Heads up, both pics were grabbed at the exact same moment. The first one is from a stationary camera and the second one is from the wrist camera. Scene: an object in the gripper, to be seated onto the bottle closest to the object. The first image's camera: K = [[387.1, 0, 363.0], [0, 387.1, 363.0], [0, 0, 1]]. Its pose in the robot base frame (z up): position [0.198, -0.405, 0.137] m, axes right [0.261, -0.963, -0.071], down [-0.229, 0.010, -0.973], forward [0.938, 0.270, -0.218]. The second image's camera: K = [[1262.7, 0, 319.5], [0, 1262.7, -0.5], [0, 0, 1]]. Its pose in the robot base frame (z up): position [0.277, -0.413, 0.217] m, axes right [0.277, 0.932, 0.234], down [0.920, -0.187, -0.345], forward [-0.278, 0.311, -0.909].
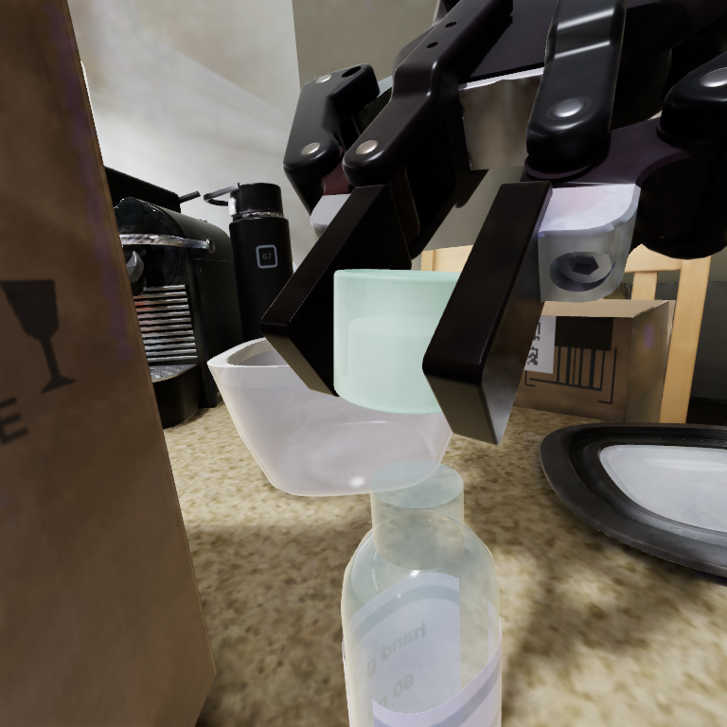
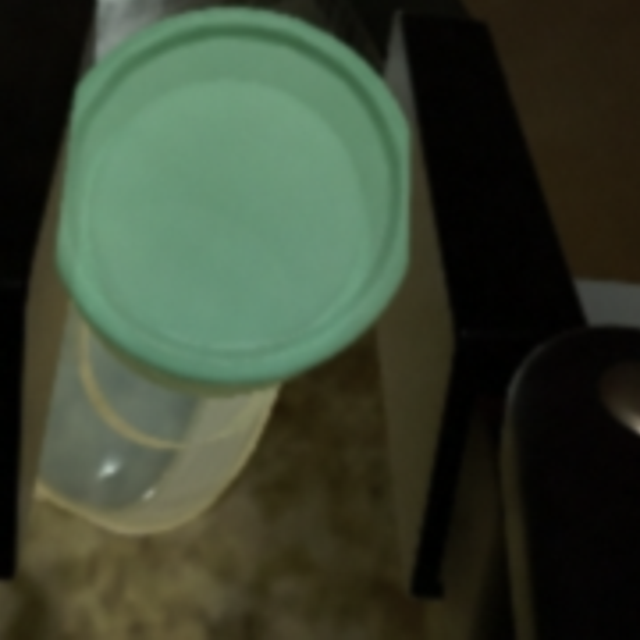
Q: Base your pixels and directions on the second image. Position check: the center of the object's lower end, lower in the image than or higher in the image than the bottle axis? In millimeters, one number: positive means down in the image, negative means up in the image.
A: -5.6
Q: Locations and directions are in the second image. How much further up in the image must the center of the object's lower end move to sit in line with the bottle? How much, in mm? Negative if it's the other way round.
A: -5.6
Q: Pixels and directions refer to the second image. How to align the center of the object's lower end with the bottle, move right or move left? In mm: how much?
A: right, 0.8 mm
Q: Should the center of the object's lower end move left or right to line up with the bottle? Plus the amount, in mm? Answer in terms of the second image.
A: right, 0.8 mm
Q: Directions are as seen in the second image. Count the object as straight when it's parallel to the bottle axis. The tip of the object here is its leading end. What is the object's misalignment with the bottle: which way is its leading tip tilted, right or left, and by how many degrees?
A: Right, 6.4 degrees
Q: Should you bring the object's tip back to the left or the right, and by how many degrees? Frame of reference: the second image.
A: The left, 6.4°
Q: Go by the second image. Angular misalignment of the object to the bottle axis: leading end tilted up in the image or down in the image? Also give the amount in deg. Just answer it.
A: up, 0.6°
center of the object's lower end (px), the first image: [401, 389]
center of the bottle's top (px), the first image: [415, 481]
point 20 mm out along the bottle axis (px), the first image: [411, 387]
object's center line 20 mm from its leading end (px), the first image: [408, 275]
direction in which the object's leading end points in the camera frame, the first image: [-0.03, 0.96, 0.27]
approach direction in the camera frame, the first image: [0.07, 0.97, 0.22]
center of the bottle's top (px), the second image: [189, 337]
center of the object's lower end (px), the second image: [219, 237]
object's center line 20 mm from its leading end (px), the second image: [235, 186]
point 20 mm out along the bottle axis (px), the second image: [225, 311]
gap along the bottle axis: 21.3 mm
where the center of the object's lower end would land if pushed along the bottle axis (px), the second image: [183, 276]
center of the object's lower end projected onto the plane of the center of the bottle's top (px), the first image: [407, 495]
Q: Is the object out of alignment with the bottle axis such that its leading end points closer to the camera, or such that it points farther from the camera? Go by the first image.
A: farther
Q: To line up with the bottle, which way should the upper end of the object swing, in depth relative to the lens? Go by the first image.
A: Away from the lens
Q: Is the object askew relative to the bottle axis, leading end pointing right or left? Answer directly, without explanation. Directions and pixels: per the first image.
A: left
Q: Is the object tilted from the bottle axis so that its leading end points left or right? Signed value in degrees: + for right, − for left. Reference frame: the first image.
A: -6.0
